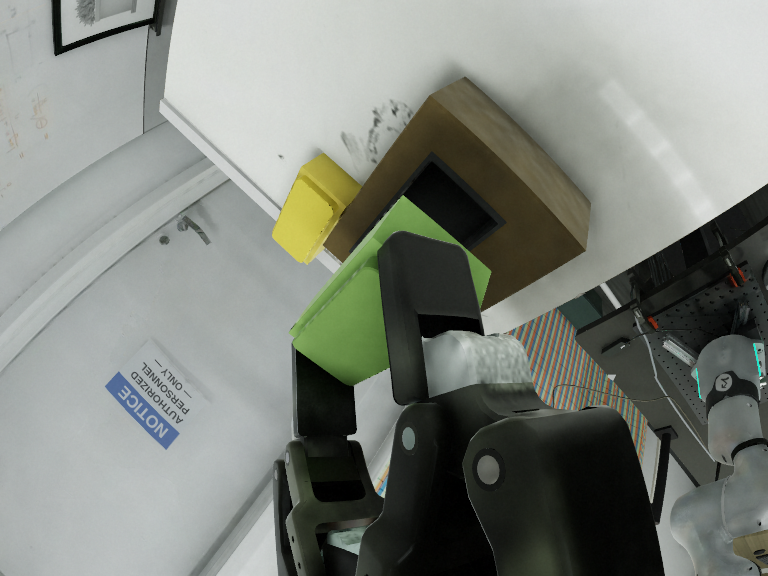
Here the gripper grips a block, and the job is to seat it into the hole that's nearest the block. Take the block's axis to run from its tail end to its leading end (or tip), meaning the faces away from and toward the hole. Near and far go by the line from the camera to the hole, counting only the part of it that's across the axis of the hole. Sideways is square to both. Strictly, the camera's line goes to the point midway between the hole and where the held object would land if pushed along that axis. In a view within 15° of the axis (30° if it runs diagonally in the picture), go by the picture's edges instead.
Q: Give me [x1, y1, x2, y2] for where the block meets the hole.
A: [240, 20, 610, 390]
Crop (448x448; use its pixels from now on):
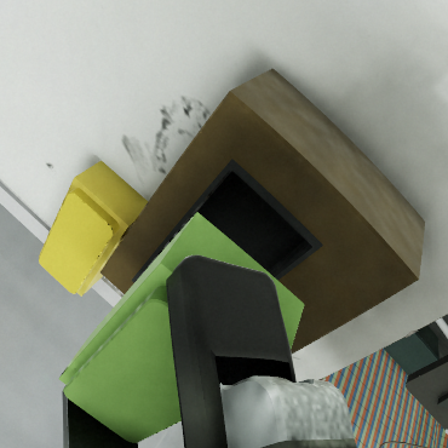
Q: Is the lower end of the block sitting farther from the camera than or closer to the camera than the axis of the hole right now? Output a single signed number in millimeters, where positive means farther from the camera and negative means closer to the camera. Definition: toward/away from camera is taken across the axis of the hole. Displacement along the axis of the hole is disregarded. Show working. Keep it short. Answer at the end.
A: Leading end at [179, 322], hole at [213, 264]
Gap along the axis ≈ 34.6 mm
Pushed straight in, it lands at [230, 255]
Its miss has a component of 18.5 px closer to the camera
Scale that way ≈ 2.27 px/mm
Offset = 18.5 / 2.27 = 8.1 mm
Answer: -8.1
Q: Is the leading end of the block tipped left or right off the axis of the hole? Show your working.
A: Leading end at [179, 322]
20 mm back along its center line: [147, 377]
If it were straight, that would be at [139, 373]
The difference has a component of 8.2 px right
At about 4.13 px/mm, that's 8.2 / 4.13 = 2.0 mm
Its tail end leans asin(2.0 / 20) = 6° that way, so its leading end points left
Answer: Left
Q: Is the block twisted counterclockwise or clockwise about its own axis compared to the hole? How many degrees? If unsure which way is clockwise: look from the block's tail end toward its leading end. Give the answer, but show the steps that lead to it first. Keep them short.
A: Across its leading end, its midline runs from [132, 285] to [223, 357]
Matched to the hole, that would run from [132, 285] to [224, 357]
So it's rolled about 1° clockwise
Answer: Clockwise, 1 degree
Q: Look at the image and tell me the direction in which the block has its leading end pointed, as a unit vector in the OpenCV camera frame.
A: [0.39, -0.67, 0.64]
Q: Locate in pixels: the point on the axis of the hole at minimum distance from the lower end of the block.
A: [160, 330]
